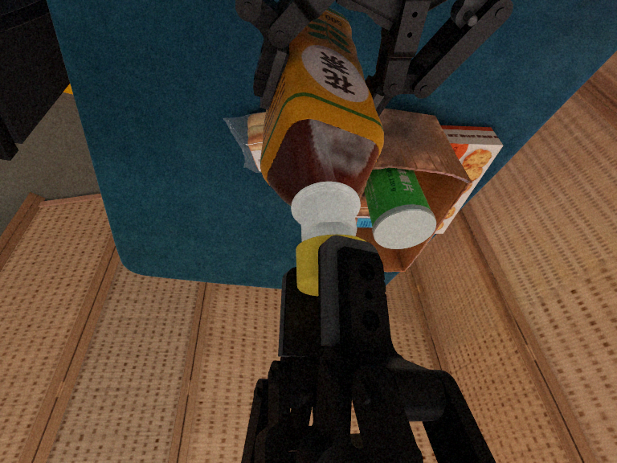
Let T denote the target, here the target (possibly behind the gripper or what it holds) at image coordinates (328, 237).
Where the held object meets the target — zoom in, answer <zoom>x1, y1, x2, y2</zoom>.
<zoom>250, 180, 370, 300</zoom>
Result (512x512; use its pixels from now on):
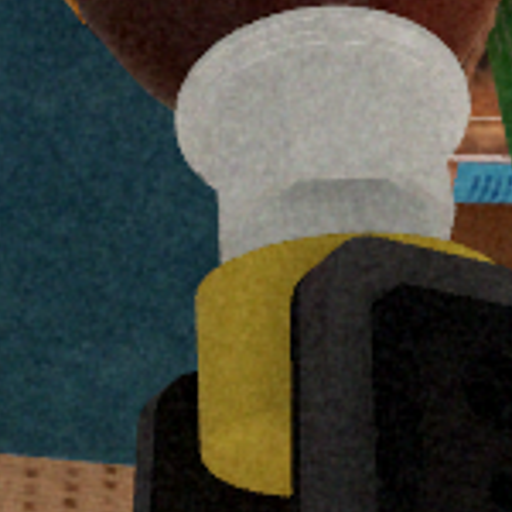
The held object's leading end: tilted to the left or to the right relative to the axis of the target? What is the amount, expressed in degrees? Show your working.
Leading end at (348, 293)
10 mm back along its center line: (354, 389)
If it were straight, that would be at (358, 379)
The difference has a component of 5.0 px to the left
At about 10.28 px/mm, that's 5.0 / 10.28 = 0.5 mm
Its back end leans asin(0.5 / 10) = 3° that way, so its leading end points to the right
So: 3 deg right
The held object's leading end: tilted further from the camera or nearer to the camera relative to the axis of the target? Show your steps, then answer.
Leading end at (348, 293)
10 mm back along its center line: (354, 389)
If it were straight, that would be at (358, 379)
The difference has a component of 11.9 px further from the camera
At about 5.31 px/mm, that's 11.9 / 5.31 = 2.2 mm
Its back end leans asin(2.2 / 10) = 13° that way, so its leading end points nearer to the camera
So: nearer
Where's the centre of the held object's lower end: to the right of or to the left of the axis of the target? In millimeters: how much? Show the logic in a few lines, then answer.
Leading end at (348, 293), target at (336, 244)
Gap along the axis ≈ 6.3 mm
Pushed straight on, it lands at (342, 243)
Its miss has a component of 6.7 px to the right
Scale that way ≈ 9.62 px/mm
Offset = 6.7 / 9.62 = 0.7 mm
So: 0.7 mm right
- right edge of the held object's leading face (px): (503, 283)
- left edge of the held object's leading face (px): (197, 303)
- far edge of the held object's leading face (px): (355, 344)
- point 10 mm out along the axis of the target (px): (345, 324)
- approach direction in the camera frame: [-0.05, -0.79, 0.61]
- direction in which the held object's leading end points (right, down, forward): [-0.03, -0.91, 0.42]
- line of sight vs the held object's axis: 69 deg
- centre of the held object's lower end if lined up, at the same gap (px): (341, 294)
